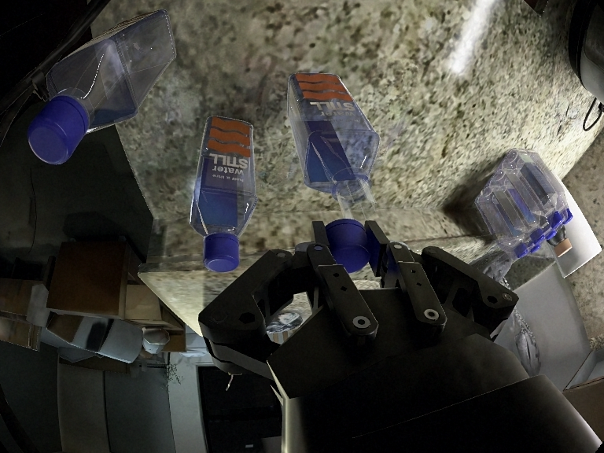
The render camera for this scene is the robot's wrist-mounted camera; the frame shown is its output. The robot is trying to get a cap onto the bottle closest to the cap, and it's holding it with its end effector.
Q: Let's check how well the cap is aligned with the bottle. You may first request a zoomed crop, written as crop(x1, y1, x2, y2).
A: crop(270, 170, 410, 310)
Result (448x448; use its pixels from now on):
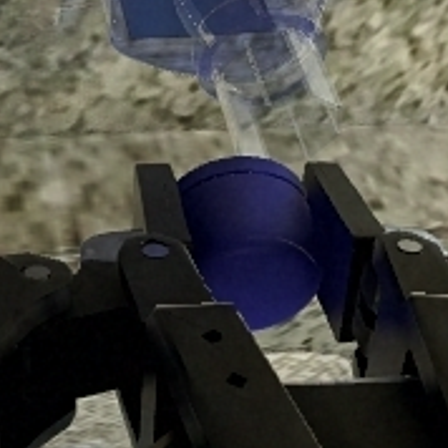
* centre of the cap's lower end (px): [234, 210]
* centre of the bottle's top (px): [290, 133]
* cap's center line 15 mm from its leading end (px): [243, 264]
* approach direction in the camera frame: [-0.17, -0.82, 0.55]
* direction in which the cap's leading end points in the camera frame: [-0.02, -0.70, 0.72]
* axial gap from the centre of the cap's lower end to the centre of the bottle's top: 13.7 mm
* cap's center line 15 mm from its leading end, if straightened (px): [252, 272]
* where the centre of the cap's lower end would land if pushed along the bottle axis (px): [218, 158]
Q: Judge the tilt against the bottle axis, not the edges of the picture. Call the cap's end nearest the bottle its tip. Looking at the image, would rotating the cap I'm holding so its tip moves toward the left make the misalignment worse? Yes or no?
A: No
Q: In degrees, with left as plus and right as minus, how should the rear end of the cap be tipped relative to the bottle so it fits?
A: -3.8°
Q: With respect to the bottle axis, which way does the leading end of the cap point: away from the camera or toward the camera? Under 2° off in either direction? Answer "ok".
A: away
